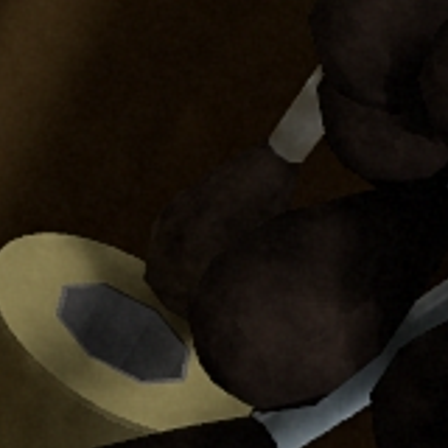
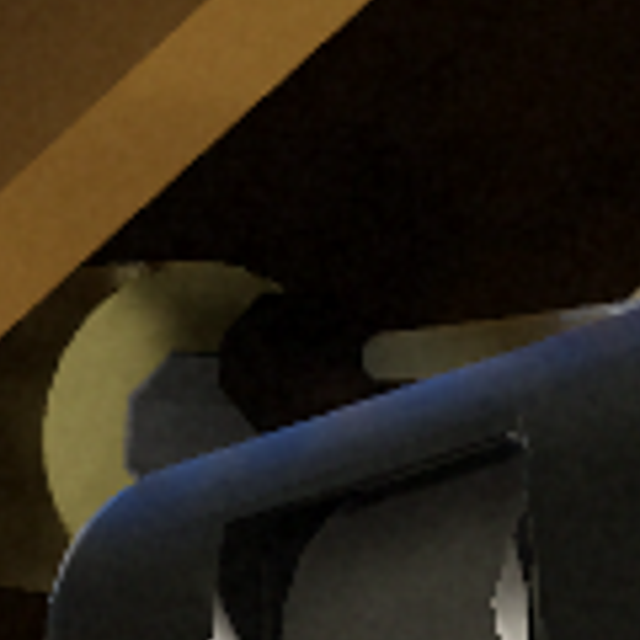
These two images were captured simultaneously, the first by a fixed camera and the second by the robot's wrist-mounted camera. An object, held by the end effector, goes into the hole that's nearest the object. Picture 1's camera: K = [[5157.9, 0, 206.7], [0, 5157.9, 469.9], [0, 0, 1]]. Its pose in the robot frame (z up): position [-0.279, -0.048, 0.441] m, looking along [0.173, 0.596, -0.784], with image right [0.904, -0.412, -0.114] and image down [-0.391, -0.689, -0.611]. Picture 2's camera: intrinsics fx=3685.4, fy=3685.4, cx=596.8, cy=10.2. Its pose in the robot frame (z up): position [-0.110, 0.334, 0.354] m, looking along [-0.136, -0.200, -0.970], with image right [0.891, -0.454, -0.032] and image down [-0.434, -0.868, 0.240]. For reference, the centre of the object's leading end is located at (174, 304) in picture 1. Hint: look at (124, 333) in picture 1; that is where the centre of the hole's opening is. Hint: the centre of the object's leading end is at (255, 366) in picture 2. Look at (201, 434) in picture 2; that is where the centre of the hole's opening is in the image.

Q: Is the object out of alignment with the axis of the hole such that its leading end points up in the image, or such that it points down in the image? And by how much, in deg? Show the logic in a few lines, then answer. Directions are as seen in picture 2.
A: Leading end at (255, 366)
30 mm back along its center line: (451, 352)
If it were straight, that would be at (431, 366)
The difference has a component of 14.4 px up in the image
At about 13.1 px/mm, that's 14.4 / 13.1 = 1.1 mm
Its tail end leans asin(1.1 / 30) = 2° that way, so its leading end points down in the image
Final answer: down, 2°
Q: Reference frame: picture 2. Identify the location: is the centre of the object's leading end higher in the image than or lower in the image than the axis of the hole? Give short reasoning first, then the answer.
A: Leading end at (255, 366), hole at (201, 434)
Gap along the axis ≈ 2.1 mm
Pushed straight in, it lands at (243, 366)
Its miss has a component of 68.8 px up in the image
Scale that way ≈ 12.04 px/mm
Offset = 68.8 / 12.04 = 5.7 mm
Final answer: higher
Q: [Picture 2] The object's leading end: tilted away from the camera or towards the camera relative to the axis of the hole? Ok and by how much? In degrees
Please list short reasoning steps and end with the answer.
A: If it were straight, the object would be seen about 27° from end-on
It's seen about 30° from end-on
Its tail end leans 30 - 27 = 3° away from the camera, so its leading end points towards the camera
Final answer: towards, 3°
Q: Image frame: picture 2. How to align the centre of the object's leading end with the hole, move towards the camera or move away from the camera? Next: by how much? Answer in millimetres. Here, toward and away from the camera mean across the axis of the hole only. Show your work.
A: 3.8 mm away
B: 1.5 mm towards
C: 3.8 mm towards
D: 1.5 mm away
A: Picture 2: leading end at (255, 366), hole at (201, 434)
Picture 1: leading end at (174, 304), hole at (124, 333)
Let g be the gap along the axis, d the offset away from picture 2's camera, and s the offset downward in picture 2
s ≈ -5.7 mm
In picture 2 it looks 4.2 mm out along the axis: 0.44 g + 0.9 d + 0.02 s = 4.2
In picture 1 it looks 4.9 mm out along the axis: 0.87 g + 0.09 d - 0.49 s = 4.9
Solving: g = 2.0 mm, d = 3.8 mm
Final answer: C
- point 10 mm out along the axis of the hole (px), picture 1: (173, 254)
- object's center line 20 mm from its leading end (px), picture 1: (286, 149)
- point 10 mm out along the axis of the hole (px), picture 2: (255, 436)
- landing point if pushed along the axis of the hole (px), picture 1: (164, 320)
